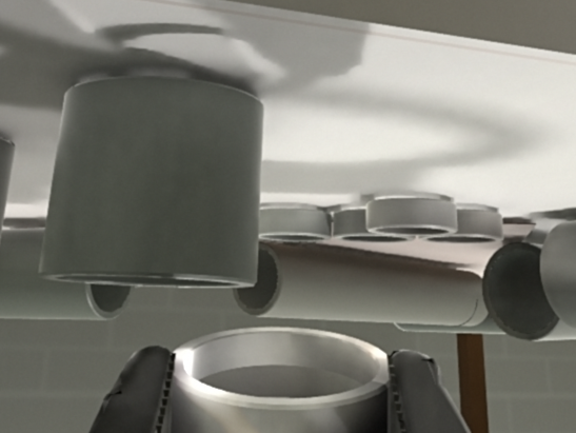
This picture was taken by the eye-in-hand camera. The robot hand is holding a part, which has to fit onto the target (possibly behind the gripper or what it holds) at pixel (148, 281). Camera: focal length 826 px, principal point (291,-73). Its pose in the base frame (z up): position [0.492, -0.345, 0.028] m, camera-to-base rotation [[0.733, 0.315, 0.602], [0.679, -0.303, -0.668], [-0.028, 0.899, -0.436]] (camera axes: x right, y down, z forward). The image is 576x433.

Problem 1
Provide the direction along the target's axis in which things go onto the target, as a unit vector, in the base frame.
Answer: [0.00, 0.00, -1.00]
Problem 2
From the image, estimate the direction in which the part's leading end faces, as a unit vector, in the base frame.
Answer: [-0.18, 0.20, -0.96]
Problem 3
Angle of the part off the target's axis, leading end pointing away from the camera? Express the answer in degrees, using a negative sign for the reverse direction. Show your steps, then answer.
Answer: If it were straight, the part would be seen about 92° from end-on
It's seen about 108° from end-on
Its tail end leans 108 - 92 = 16° away from the camera, so its leading end points towards the camera
Final answer: -16
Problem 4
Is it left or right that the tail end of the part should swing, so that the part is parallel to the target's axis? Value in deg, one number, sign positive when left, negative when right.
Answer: 1
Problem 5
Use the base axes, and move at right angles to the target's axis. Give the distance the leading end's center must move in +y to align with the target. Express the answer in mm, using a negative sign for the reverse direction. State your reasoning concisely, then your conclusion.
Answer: Move right ≈ -16.0 mm, along [0.79, 0.61, 0.00]
Move away from the camera ≈ 3.4 mm, along [0.61, -0.79, 0.00]
y: -16.0 × 0.61 + 3.4 × -0.79 = -12.4 mm
Final answer: -12.4
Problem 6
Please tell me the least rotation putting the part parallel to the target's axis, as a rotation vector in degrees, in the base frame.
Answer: [-11, -11, 0]
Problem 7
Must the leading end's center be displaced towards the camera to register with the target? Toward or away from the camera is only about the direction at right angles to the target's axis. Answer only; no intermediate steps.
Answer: no
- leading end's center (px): (281,360)
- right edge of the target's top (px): (257,285)
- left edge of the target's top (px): (38,278)
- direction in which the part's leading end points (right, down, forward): [0.03, -0.98, 0.18]
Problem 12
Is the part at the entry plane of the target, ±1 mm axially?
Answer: no
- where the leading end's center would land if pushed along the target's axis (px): (283,285)
